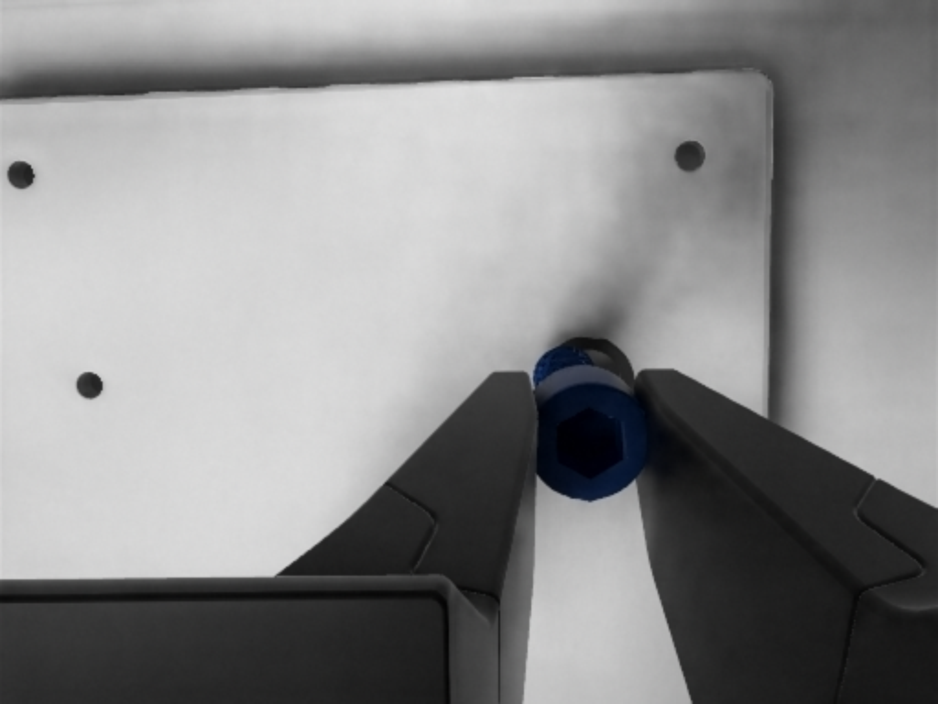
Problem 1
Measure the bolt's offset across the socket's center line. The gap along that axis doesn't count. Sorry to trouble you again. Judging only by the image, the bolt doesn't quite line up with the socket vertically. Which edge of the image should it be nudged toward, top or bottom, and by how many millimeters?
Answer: Bottom, 1 mm

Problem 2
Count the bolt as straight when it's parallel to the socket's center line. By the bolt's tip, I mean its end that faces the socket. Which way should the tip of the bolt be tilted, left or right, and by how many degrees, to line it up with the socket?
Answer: Right, 6 degrees

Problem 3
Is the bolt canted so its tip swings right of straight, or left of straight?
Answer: Left

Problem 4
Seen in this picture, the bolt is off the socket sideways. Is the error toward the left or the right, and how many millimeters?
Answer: Toward the left, 3 mm

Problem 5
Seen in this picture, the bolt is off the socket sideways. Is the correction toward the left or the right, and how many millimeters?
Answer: Toward the right, 3 mm

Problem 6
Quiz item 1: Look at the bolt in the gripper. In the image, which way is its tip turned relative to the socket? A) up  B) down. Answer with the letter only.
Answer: A

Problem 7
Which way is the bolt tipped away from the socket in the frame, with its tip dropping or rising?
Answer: rising

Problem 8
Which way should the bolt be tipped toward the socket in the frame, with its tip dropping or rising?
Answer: dropping
